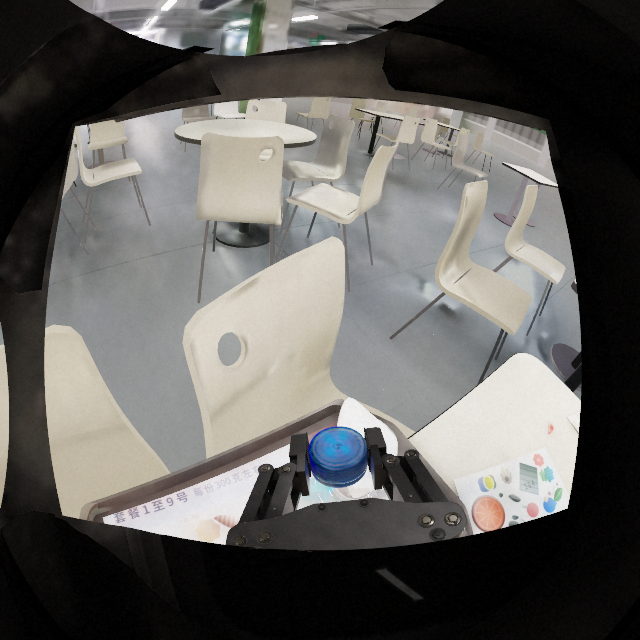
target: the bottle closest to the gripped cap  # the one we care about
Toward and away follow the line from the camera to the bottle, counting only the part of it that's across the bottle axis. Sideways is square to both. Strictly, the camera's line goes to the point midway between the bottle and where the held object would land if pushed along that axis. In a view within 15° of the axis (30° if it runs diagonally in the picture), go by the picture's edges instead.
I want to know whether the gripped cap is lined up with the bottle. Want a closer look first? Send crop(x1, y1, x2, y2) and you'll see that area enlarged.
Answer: crop(240, 380, 390, 530)
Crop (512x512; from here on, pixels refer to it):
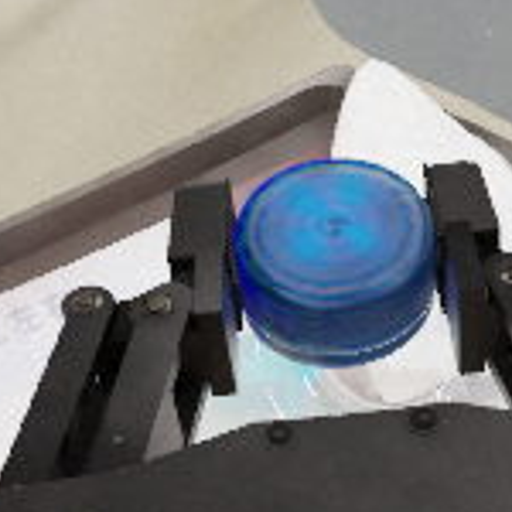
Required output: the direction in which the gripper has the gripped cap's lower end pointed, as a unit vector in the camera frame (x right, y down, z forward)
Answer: [0.08, 0.88, 0.47]
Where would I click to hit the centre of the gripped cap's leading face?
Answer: (337, 290)
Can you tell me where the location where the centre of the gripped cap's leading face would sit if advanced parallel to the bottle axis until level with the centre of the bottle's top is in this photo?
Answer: (320, 319)
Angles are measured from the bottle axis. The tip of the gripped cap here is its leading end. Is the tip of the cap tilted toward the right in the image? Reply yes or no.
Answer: yes
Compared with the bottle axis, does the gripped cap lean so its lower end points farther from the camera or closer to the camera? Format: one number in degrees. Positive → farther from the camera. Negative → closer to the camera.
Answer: -5
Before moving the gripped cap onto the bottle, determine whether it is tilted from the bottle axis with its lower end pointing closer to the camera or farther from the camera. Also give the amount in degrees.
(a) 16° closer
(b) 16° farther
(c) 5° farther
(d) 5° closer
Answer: d
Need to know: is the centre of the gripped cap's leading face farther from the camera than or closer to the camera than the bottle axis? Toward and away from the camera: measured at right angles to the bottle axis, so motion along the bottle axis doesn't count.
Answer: closer
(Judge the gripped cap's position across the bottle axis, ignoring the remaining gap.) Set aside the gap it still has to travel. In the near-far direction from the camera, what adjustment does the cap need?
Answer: Move it farther from the camera.
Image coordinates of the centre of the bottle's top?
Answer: (414, 311)
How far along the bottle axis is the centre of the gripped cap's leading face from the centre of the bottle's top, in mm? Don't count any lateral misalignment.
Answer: 13.8 mm
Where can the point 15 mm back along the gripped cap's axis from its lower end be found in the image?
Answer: (333, 233)
